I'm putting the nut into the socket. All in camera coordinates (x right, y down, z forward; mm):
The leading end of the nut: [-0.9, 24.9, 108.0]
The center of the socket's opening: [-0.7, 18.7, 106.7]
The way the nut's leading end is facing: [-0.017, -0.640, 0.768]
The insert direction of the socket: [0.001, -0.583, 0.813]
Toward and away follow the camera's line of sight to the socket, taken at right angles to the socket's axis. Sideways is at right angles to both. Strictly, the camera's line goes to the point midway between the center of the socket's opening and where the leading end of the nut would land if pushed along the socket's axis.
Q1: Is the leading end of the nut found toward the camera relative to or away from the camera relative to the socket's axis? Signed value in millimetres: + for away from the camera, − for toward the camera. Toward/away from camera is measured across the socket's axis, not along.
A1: 5.7

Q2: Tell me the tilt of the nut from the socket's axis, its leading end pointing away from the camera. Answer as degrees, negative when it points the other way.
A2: -4

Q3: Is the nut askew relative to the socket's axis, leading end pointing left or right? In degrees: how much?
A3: left, 1°
